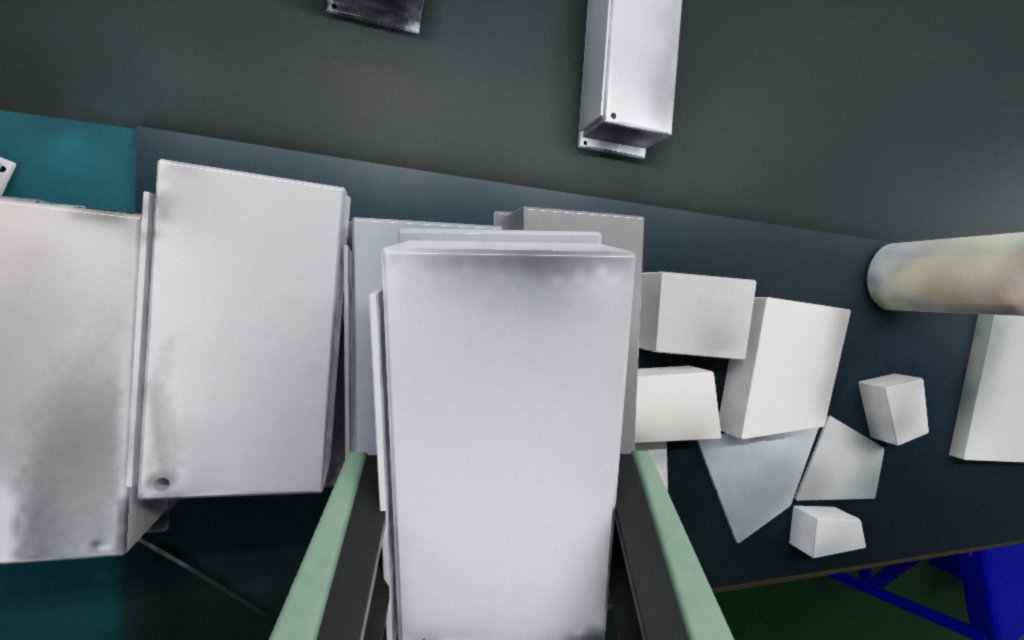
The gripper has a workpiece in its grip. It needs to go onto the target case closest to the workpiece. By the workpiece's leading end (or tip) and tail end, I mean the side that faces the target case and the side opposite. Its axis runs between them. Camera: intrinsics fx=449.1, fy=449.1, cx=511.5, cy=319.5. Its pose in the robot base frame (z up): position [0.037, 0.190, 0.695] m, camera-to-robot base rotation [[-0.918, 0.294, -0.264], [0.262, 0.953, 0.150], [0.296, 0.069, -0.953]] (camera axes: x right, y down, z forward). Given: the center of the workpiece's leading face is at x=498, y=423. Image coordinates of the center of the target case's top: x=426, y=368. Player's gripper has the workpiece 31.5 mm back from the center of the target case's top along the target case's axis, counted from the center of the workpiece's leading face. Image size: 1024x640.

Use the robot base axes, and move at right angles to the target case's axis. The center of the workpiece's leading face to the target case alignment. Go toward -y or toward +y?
-y

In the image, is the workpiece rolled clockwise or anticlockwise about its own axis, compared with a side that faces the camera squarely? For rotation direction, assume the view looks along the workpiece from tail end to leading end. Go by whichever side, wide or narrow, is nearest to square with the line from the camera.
Clockwise

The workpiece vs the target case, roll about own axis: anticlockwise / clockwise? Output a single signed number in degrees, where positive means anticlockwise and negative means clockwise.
1

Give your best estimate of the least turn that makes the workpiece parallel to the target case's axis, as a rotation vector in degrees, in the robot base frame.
[5, -16, 0]

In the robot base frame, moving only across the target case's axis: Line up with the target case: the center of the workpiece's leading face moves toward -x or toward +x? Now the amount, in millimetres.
13.0 mm +x

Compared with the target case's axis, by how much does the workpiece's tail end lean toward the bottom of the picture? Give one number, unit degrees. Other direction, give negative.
9

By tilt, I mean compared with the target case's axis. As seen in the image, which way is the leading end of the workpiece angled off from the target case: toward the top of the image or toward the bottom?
top

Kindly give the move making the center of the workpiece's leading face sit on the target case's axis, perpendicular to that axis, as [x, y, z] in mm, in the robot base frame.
[13.0, -15.7, 0.0]

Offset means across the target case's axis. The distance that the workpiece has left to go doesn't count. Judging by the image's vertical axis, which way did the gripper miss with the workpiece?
Down

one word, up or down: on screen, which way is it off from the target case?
down

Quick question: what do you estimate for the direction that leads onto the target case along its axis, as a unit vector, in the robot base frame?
[0.00, 0.00, -1.00]

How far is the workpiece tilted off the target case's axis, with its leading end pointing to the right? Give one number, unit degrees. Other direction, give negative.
14
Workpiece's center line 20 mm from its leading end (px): x=499, y=459
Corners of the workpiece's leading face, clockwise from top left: x=397, y=228, x=601, y=231, x=579, y=582, x=410, y=585
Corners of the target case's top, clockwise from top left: x=341, y=216, x=503, y=225, x=500, y=500, x=344, y=520
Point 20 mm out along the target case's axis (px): x=434, y=380
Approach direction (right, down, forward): [-0.30, -0.07, 0.95]
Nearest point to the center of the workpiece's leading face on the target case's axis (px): x=439, y=388
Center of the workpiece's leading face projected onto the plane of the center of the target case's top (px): x=474, y=398
